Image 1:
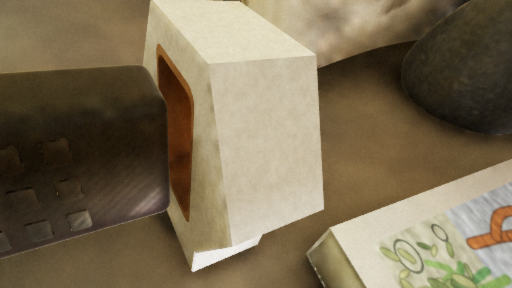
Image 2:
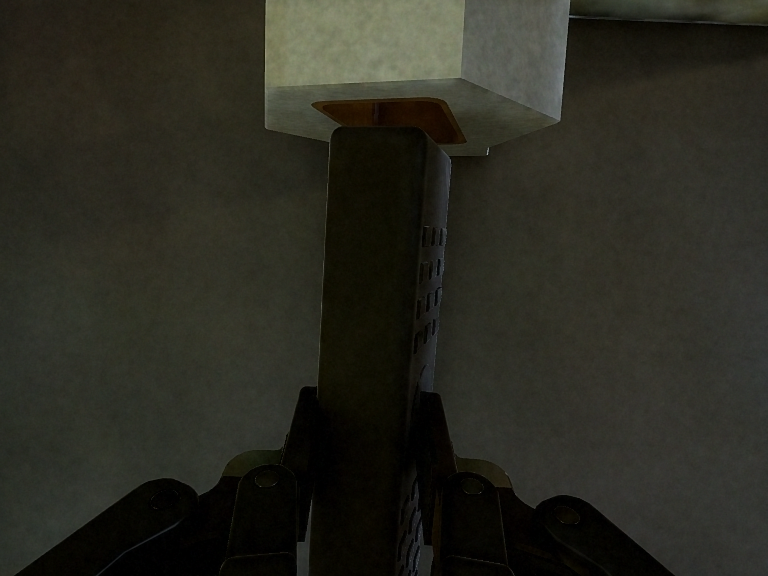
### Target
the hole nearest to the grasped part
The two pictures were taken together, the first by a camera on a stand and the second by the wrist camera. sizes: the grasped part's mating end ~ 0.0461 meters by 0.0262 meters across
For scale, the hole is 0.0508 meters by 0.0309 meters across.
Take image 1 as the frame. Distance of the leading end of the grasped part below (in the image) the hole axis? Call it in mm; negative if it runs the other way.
-0.4
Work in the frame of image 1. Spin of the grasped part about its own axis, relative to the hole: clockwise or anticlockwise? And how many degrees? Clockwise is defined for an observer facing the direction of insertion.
anticlockwise, 1 deg
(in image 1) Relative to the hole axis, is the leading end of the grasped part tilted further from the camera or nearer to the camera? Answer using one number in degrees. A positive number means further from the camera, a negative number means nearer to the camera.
-1
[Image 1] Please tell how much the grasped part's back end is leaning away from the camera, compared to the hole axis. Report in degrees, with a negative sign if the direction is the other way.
1
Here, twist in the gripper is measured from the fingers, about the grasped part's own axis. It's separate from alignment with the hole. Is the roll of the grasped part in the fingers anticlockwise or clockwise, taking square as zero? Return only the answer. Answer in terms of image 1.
anticlockwise
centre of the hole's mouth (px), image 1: (173, 139)
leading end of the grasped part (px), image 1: (161, 140)
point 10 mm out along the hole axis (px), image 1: (143, 145)
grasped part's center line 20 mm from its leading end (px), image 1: (94, 152)
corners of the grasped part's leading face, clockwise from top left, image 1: (148, 63), (170, 103), (172, 209), (155, 165)
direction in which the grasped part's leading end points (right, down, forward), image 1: [0.87, -0.19, 0.46]
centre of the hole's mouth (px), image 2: (399, 126)
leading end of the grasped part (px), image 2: (398, 140)
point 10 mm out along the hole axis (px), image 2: (398, 161)
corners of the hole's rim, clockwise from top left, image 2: (315, 104), (437, 100), (462, 142), (374, 143)
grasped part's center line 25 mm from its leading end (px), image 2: (392, 225)
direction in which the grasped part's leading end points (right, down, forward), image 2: [0.07, -0.99, -0.13]
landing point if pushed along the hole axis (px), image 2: (398, 126)
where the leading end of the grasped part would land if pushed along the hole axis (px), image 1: (173, 138)
